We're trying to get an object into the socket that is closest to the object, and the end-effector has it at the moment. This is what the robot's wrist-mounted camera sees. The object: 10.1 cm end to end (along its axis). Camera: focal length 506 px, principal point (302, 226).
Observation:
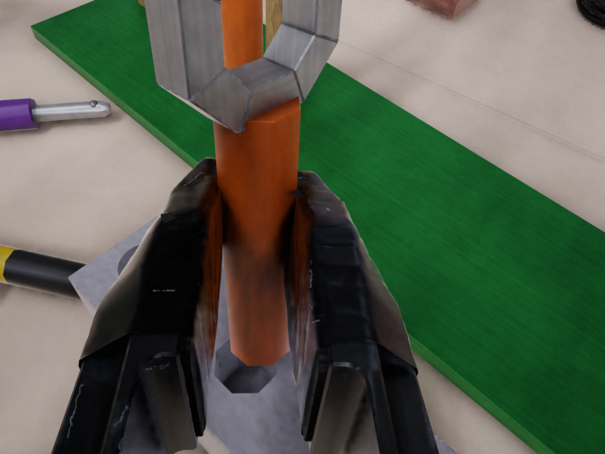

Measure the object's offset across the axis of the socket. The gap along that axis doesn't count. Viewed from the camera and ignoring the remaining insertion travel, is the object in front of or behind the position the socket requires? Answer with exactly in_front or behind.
in_front
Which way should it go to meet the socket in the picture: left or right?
Left
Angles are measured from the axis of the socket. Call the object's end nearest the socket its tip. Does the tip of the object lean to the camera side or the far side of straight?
It leans to the camera side, by 12.9°.
